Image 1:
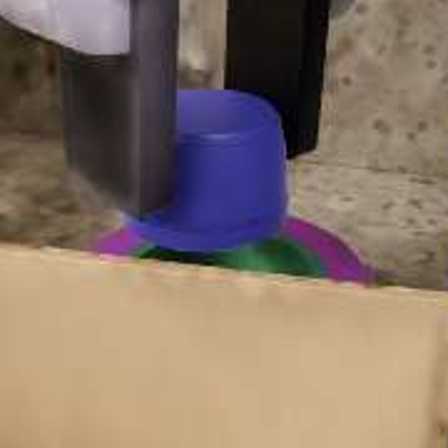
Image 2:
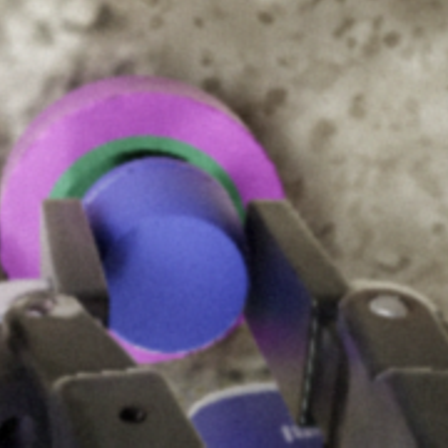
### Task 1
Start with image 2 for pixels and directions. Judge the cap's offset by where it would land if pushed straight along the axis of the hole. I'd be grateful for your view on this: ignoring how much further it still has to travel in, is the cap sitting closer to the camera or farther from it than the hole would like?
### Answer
closer
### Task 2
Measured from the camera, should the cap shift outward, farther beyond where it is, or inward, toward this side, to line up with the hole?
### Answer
Outward
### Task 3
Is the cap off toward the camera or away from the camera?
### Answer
toward the camera
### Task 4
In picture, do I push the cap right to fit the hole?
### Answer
No
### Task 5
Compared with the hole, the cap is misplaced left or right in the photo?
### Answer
Right
